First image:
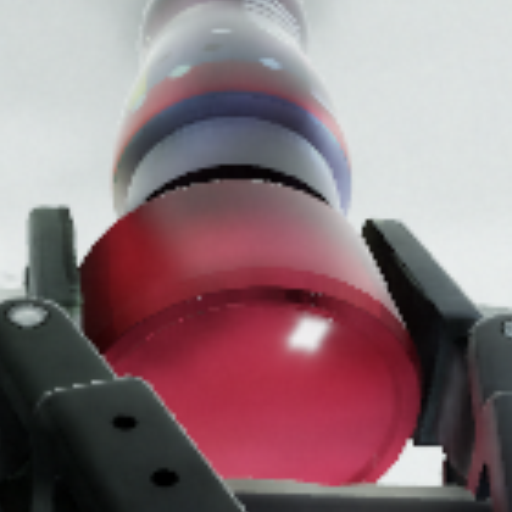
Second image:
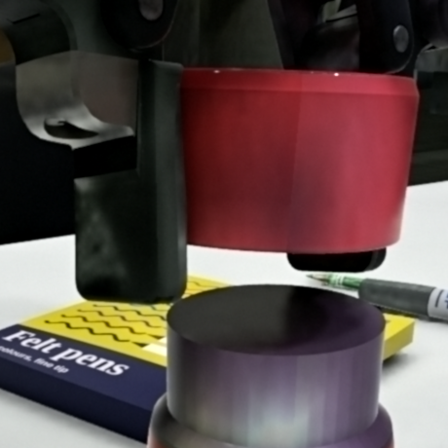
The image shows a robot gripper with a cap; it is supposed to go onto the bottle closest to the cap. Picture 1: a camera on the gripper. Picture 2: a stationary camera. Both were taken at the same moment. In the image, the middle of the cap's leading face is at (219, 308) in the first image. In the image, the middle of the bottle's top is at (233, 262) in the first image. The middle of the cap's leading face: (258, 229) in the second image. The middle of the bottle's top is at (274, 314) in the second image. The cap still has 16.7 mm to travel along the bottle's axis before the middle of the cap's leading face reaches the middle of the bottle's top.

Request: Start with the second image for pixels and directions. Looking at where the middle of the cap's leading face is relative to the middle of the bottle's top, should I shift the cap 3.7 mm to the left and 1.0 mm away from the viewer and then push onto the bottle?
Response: Not yet. That move goes the wrong way. Swing the cap's rear end 2° to the left and 5° toward the viewer, pivoting on its leading end. Shift the cap 3.7 mm to the right and 1.0 mm away from the viewer. Then slide it straight on.
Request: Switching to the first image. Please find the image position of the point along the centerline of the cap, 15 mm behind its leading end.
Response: (231, 367)
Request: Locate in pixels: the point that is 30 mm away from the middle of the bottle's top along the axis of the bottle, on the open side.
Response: (240, 373)
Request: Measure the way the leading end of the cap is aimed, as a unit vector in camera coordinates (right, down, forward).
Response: [0.04, -0.50, 0.87]
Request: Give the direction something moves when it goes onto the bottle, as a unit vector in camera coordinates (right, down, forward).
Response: [0.14, -0.52, 0.85]
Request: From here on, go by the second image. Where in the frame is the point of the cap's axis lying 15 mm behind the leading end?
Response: (265, 146)
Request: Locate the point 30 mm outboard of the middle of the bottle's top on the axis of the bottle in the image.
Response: (282, 156)
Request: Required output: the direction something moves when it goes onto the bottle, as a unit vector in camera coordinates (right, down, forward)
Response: [0.02, 0.93, 0.38]
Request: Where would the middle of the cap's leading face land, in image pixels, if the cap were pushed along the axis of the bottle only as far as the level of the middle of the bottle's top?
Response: (255, 315)
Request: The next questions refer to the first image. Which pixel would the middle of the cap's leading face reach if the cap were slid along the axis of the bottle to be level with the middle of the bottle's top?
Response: (217, 251)
